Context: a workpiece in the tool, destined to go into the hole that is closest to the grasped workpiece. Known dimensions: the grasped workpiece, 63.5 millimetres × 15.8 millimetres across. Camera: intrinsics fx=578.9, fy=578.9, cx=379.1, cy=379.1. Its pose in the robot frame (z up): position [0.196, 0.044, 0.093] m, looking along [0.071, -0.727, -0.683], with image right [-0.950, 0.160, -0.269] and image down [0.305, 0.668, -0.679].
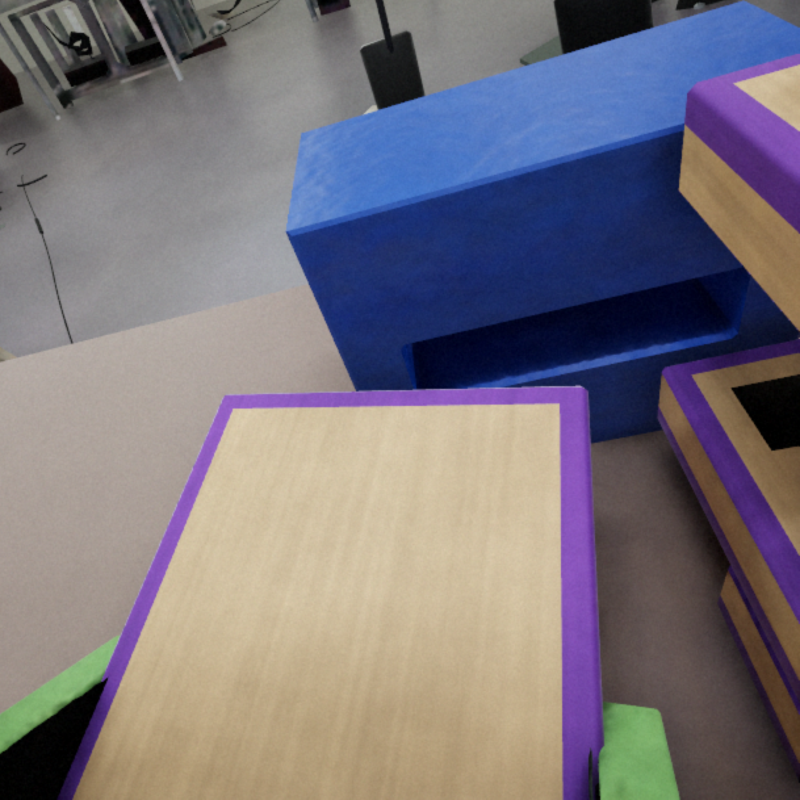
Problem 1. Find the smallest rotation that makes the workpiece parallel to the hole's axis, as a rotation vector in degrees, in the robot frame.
[4, -1, 14]
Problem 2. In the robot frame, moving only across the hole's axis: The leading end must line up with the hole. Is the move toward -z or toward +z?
-z
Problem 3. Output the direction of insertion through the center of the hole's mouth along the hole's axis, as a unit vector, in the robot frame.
[-0.13, -0.99, 0.00]
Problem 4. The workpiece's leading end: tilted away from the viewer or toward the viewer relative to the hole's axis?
toward
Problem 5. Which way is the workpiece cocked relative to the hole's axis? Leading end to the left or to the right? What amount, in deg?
right, 14°
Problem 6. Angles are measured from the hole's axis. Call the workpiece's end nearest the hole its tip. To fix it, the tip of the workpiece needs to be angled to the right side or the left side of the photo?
It needs to be angled to the left side.
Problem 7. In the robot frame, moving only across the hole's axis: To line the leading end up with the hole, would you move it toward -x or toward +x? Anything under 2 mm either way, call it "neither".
-x
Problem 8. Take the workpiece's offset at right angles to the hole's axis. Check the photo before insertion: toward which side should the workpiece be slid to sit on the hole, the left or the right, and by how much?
The right, 34.0 mm
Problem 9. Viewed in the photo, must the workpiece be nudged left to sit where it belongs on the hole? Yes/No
No
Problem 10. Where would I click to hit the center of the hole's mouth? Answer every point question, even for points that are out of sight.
(569, 341)
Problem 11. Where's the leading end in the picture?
(397, 414)
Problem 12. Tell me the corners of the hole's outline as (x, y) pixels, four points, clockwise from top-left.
(399, 345), (752, 264), (737, 337), (419, 404)
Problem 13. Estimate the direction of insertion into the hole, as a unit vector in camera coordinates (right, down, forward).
[-0.03, -0.70, 0.71]
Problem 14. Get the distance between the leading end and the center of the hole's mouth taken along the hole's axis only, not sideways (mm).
18.0 mm
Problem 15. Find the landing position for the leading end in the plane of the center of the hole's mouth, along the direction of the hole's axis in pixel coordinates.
(392, 346)
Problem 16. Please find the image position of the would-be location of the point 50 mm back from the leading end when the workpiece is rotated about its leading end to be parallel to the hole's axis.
(420, 738)
